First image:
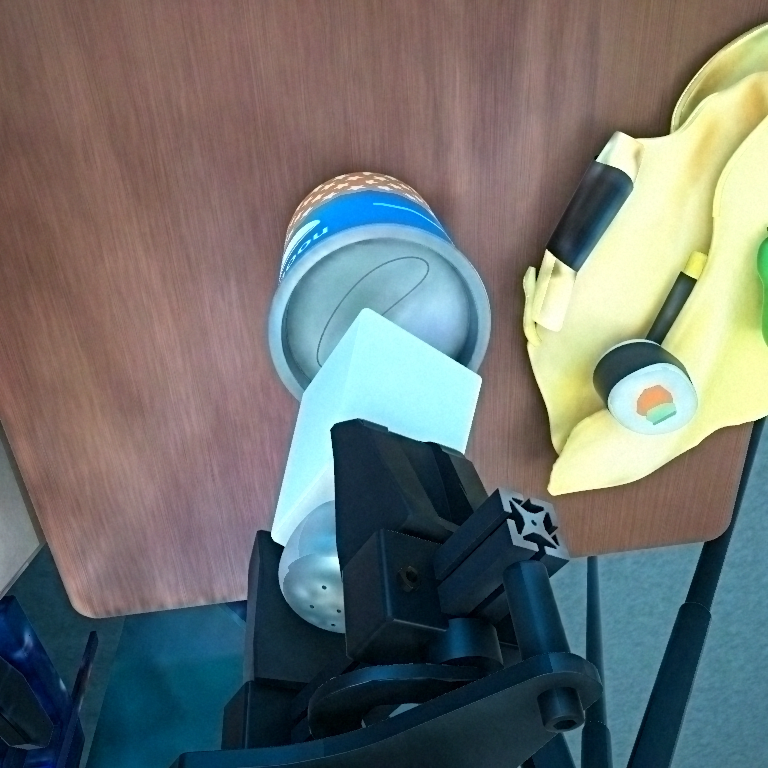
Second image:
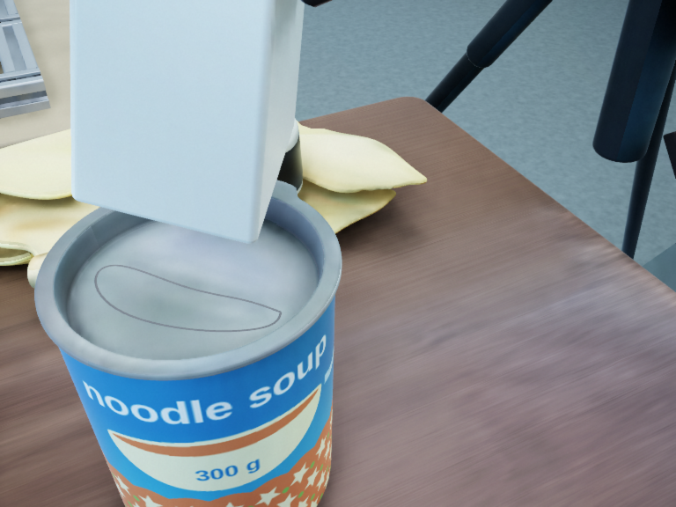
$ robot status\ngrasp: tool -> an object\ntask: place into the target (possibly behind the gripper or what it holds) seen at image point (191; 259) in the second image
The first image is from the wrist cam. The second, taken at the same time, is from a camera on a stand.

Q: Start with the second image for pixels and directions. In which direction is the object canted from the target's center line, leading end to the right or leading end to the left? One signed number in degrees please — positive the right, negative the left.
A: -8

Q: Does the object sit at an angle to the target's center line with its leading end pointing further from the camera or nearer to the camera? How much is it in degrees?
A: further, 14 deg

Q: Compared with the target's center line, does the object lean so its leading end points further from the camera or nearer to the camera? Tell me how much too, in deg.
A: further, 14 deg

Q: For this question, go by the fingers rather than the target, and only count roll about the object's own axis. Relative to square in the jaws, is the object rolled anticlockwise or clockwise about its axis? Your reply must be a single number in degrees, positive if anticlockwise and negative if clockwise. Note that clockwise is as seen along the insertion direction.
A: -2

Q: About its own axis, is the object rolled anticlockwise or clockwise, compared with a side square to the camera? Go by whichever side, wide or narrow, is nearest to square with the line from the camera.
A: clockwise
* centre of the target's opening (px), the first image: (381, 334)
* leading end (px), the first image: (390, 385)
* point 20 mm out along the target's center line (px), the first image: (389, 365)
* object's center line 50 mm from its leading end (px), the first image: (359, 518)
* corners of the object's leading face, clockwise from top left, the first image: (365, 303), (484, 376), (412, 456), (302, 393)
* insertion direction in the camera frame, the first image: [-0.11, -0.48, 0.87]
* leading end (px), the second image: (192, 160)
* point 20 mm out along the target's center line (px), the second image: (178, 184)
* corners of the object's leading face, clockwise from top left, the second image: (138, 85), (294, 125), (255, 249), (69, 202)
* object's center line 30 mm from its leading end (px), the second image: (197, 31)
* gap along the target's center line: 24.9 mm
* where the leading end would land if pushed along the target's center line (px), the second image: (207, 256)
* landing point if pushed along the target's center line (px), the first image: (380, 345)

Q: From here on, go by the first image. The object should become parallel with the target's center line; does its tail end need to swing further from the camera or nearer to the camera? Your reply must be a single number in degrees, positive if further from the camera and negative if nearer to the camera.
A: -3
